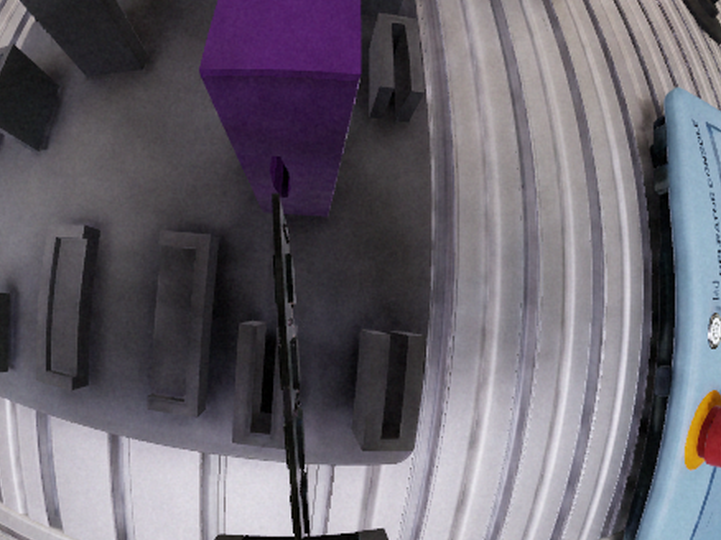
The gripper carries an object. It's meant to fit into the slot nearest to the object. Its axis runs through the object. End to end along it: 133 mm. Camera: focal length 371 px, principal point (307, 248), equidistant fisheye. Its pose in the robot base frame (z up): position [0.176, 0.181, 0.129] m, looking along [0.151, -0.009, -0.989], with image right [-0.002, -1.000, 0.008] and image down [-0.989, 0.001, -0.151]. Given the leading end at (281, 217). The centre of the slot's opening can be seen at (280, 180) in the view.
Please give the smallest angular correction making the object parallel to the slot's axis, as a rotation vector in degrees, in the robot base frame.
[0, -1, -8]

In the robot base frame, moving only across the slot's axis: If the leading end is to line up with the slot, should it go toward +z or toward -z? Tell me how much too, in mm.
18.8 mm -z

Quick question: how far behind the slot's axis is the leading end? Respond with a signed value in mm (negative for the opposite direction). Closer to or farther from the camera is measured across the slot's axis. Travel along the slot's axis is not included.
-18.9

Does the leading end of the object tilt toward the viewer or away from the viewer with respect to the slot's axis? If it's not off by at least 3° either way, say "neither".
neither

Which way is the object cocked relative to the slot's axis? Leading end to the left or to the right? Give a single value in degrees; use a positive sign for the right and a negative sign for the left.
-8

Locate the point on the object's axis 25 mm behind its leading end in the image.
(290, 350)

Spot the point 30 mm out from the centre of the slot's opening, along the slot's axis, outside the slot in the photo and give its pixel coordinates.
(270, 301)

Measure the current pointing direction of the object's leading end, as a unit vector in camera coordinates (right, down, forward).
[-0.07, -0.98, 0.17]

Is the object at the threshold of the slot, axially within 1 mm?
no

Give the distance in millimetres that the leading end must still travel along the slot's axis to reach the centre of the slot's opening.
13.9 mm

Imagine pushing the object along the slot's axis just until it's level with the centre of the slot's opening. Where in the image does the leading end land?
(287, 150)

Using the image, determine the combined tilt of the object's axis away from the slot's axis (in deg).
8
